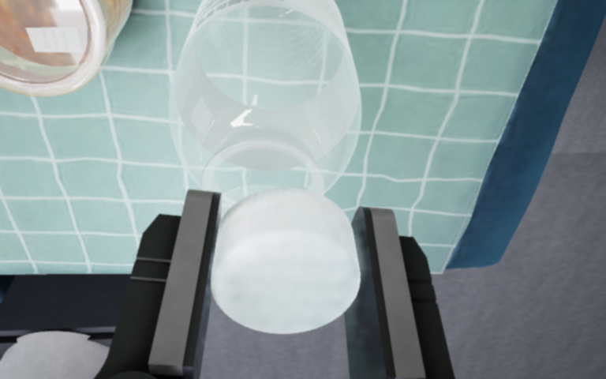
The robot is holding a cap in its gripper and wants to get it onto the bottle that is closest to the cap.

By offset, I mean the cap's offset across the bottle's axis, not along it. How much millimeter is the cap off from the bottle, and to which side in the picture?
5.3 mm to the right
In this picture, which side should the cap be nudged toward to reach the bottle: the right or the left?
It should be nudged toward the left.
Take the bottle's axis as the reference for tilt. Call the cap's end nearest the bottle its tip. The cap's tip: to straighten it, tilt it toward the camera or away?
Toward, by 4°.
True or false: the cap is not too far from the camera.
True
